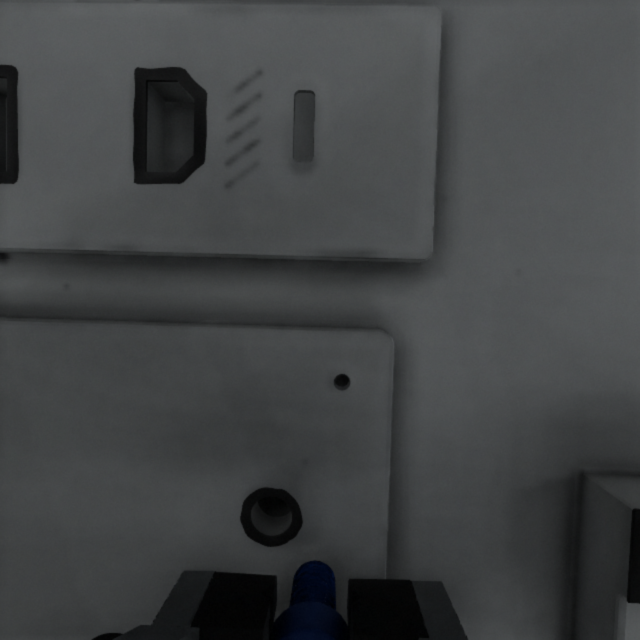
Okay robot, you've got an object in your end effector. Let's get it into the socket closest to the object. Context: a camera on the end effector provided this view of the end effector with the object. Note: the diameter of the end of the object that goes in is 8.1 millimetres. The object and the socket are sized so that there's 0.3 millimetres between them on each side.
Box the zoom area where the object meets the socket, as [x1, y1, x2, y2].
[200, 410, 430, 640]
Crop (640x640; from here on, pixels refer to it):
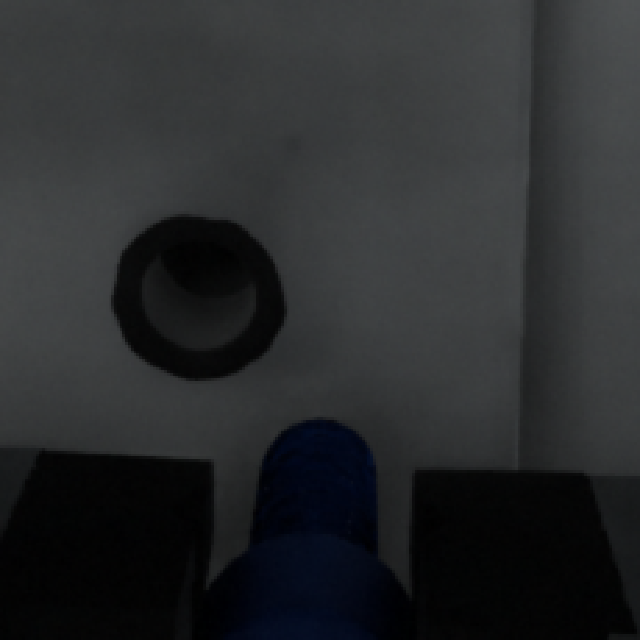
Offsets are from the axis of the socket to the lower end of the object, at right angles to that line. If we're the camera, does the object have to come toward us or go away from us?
toward us
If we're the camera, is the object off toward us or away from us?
away from us
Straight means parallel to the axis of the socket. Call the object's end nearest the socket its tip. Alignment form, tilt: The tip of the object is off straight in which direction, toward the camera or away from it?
The tip is off straight by 5.0° away from the camera.
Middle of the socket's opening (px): [197, 298]
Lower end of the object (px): [318, 474]
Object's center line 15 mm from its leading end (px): [310, 593]
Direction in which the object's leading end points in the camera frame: [0.02, 0.04, 1.00]
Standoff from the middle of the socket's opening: 8 mm
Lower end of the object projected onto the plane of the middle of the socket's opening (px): [322, 417]
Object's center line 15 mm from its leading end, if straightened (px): [307, 615]
